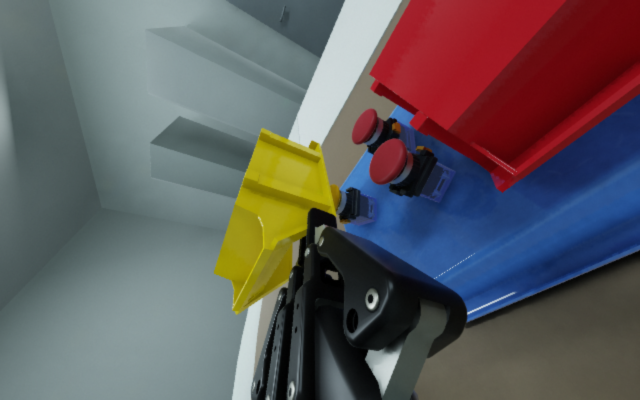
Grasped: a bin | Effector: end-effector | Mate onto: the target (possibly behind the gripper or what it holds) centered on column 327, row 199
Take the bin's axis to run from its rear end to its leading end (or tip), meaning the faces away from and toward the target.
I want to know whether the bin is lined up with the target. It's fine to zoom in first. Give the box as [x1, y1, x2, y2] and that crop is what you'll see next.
[180, 100, 400, 320]
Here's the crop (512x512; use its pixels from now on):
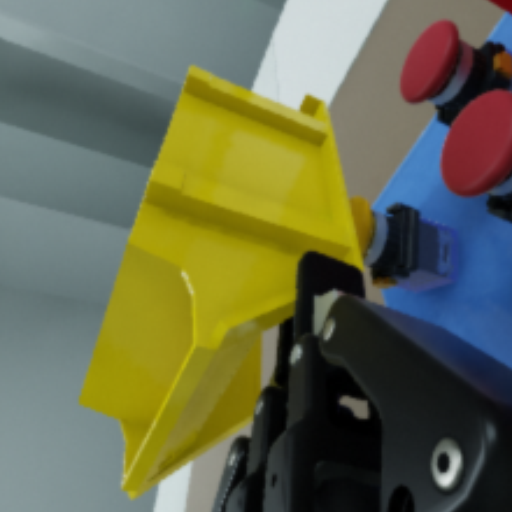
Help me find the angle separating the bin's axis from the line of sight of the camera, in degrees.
73
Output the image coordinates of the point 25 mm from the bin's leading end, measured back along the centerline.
(249,232)
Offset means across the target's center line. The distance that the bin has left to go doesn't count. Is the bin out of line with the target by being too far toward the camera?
No
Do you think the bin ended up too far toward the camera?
No
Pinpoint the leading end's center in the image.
(293,246)
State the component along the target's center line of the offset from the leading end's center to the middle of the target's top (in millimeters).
20
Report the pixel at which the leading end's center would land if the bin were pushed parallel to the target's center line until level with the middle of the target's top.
(325,255)
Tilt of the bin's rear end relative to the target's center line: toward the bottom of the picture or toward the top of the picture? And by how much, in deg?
2° up
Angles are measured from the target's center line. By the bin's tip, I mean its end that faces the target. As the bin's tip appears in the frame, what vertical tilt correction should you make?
Tip tilted up
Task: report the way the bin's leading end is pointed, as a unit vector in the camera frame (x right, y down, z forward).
[0.89, 0.29, 0.36]
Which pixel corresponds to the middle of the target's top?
(342,230)
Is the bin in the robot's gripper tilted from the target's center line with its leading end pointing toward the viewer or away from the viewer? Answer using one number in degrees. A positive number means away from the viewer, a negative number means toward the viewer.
-2
